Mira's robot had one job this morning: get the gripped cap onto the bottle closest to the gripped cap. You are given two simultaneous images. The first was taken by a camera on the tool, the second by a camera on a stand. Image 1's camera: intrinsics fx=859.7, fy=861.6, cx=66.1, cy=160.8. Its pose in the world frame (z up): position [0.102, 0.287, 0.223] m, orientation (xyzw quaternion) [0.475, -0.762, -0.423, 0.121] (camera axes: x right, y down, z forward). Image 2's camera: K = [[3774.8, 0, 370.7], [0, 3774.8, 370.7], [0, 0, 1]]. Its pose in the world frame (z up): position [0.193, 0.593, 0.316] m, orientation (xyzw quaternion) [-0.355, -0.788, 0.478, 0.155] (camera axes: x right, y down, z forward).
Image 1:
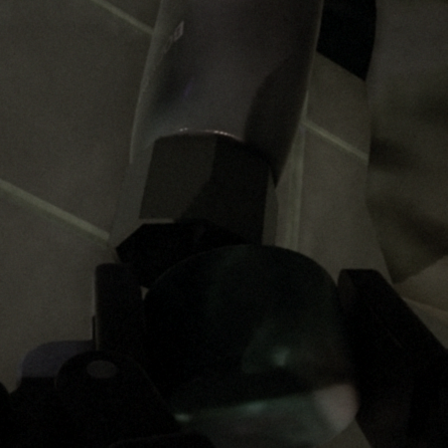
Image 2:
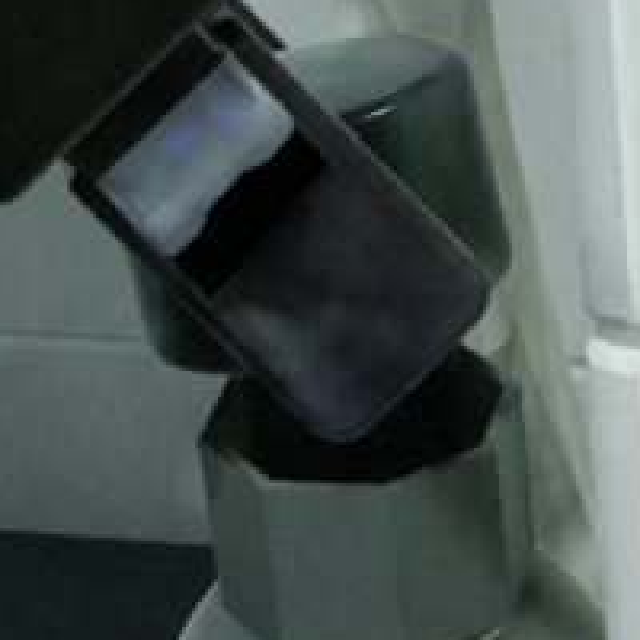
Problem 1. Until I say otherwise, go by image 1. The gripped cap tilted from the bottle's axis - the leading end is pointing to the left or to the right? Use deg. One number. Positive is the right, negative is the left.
-12.6
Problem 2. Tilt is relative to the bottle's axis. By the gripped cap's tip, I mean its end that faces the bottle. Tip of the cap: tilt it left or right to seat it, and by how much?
Right by 12.6°
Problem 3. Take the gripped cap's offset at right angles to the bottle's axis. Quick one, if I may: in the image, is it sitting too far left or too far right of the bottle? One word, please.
right
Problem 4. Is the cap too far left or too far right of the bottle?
right
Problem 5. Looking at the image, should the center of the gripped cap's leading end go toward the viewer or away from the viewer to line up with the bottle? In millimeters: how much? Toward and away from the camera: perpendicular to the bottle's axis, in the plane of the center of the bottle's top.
toward, 0.6 mm
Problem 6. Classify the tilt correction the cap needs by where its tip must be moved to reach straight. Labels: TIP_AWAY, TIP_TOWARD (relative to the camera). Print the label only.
TIP_TOWARD
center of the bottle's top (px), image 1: (189, 265)
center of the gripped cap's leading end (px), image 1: (236, 300)
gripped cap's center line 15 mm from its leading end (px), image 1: (248, 373)
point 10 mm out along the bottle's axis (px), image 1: (182, 311)
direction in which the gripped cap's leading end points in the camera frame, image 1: [0.00, -0.72, 0.69]
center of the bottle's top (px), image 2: (359, 408)
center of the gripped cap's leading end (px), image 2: (332, 314)
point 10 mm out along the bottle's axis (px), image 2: (348, 318)
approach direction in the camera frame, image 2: [0.09, 0.86, 0.49]
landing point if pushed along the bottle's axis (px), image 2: (337, 363)
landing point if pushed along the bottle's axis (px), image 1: (239, 275)
